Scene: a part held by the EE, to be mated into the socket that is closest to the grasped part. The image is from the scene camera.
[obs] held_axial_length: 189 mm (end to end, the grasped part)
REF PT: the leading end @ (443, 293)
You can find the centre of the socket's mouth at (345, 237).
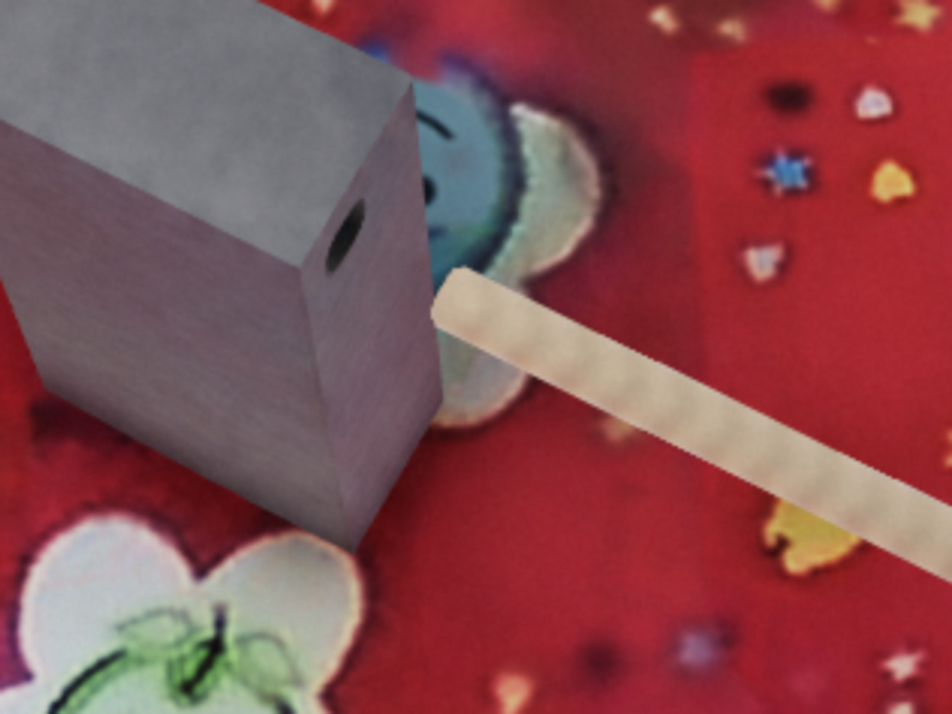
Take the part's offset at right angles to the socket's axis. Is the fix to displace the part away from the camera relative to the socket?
Yes
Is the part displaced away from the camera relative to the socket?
No
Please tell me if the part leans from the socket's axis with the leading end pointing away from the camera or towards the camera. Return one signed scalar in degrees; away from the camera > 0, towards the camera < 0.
-1
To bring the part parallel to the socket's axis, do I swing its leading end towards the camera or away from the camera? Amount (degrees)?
away, 1 deg
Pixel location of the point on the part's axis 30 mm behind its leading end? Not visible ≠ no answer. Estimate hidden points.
(801, 470)
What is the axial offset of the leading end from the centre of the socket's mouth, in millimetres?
9.4 mm
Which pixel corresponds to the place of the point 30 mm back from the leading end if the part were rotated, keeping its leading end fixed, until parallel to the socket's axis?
(800, 470)
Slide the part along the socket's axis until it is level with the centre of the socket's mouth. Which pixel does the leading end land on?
(335, 240)
